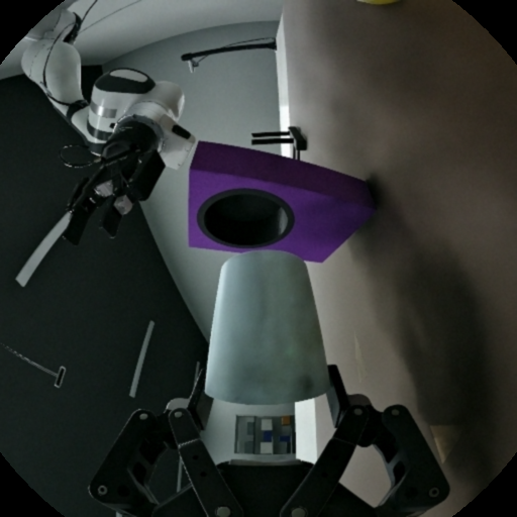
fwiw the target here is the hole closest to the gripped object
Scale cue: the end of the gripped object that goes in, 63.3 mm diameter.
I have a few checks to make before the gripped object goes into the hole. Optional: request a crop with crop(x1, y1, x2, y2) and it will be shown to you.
crop(140, 160, 440, 460)
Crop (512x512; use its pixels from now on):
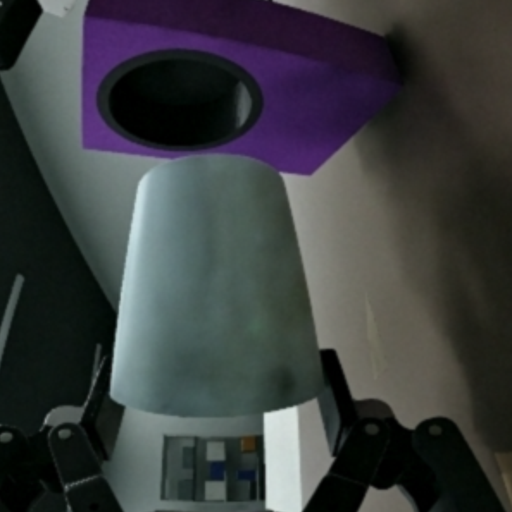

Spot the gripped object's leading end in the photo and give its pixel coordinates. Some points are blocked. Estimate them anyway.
[211, 179]

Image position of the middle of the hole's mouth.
[179, 109]

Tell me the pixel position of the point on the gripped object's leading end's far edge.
[209, 199]

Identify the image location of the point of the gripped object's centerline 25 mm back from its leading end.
[213, 240]

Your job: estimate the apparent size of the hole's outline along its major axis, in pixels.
143

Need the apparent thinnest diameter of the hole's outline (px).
87

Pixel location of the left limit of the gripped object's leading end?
[145, 179]

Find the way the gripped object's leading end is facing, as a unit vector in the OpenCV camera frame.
[-0.02, -0.92, 0.39]

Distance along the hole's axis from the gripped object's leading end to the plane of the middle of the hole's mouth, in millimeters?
36 mm

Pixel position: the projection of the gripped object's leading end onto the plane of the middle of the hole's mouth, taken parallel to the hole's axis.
[209, 108]

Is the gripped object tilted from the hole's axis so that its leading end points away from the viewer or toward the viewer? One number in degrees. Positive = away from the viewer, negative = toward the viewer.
-5.1

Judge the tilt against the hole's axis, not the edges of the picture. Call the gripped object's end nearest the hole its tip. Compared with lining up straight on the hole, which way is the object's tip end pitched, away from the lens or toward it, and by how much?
Toward the lens, 5.1°

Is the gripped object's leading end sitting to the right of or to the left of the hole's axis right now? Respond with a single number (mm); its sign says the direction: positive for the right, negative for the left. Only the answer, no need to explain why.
+14

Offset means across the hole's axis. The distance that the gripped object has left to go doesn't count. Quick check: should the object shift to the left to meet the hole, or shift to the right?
It should shift to the left.
